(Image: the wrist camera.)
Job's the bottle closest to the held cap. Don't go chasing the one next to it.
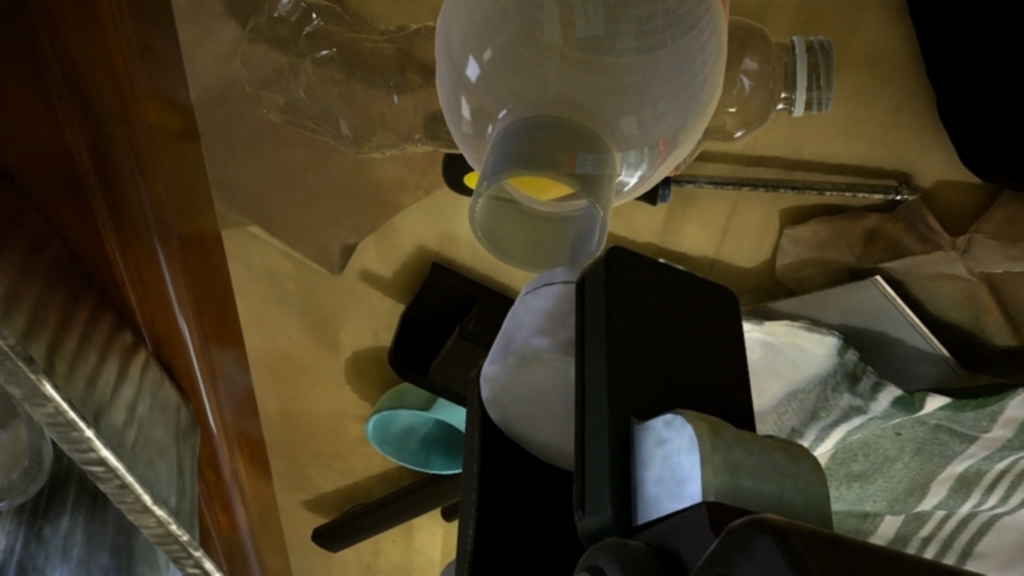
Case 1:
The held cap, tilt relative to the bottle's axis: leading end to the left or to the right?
Right
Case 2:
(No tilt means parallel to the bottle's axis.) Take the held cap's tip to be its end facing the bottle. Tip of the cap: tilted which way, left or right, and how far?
10° to the right
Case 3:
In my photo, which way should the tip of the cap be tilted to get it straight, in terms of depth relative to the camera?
Toward the camera
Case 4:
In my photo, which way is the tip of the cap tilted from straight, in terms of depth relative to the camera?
Away from the camera
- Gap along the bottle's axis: 34.9 mm
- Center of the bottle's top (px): (536, 225)
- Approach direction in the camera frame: [0.19, -0.73, 0.66]
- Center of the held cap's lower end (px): (600, 335)
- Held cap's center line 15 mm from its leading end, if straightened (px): (585, 422)
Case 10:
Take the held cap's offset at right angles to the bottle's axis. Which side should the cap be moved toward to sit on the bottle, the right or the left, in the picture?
left
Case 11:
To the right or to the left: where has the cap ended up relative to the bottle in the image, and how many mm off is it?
To the right, 13.7 mm
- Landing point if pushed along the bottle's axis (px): (628, 176)
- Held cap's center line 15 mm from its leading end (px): (568, 414)
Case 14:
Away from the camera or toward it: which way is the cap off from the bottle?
toward
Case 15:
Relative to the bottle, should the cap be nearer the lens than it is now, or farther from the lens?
Farther
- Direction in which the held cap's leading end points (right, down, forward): [0.35, -0.66, 0.67]
